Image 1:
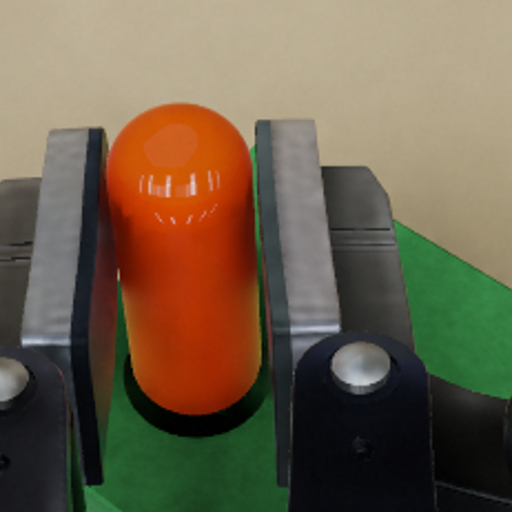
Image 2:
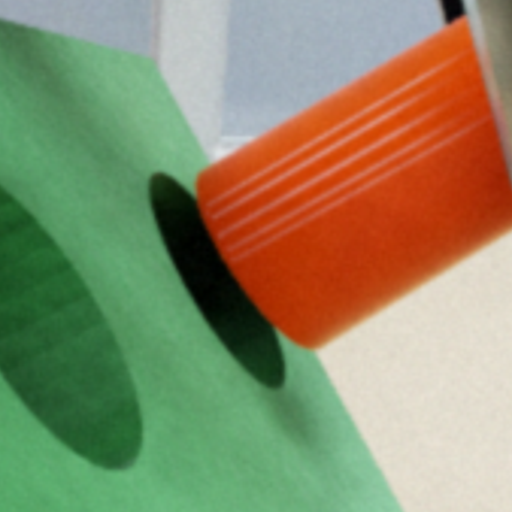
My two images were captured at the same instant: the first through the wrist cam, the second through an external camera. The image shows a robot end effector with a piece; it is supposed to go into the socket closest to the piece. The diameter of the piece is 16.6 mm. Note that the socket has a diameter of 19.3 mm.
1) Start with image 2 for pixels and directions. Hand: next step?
Swing the piece's tail end 4° down in the image, pivoting on its leading end. Then guide it straight in.
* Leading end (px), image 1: [196, 357]
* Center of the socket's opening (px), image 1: [197, 371]
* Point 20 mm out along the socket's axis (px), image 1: [191, 283]
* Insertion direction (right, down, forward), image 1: [0.04, 0.64, 0.77]
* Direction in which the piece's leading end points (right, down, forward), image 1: [0.05, 0.59, 0.81]
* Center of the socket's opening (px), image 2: [220, 281]
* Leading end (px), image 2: [257, 263]
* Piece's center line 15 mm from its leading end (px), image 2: [419, 165]
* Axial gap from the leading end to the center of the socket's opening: 3.2 mm
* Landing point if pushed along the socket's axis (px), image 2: [220, 282]
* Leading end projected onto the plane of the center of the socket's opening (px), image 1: [197, 371]
